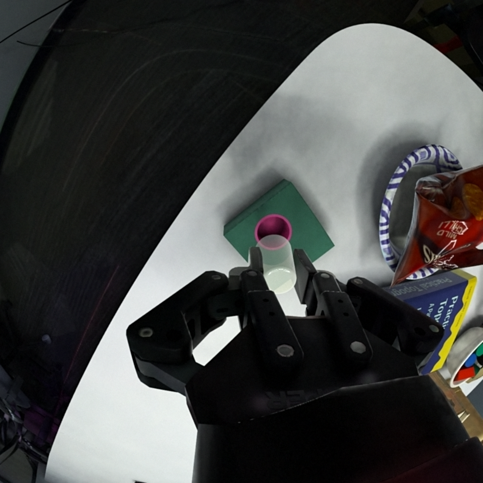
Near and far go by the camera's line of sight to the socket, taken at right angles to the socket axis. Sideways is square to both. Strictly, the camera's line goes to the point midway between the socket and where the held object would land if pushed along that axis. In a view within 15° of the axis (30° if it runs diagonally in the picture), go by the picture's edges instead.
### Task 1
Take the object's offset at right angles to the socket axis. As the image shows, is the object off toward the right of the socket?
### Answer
No
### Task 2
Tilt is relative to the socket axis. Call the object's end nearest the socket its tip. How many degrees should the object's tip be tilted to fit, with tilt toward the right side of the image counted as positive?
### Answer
-7°
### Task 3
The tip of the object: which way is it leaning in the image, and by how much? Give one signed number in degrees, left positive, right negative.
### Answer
-7°
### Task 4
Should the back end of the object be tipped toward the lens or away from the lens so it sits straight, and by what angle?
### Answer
Toward the lens, 8°
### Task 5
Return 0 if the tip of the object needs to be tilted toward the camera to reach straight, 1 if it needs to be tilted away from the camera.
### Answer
1
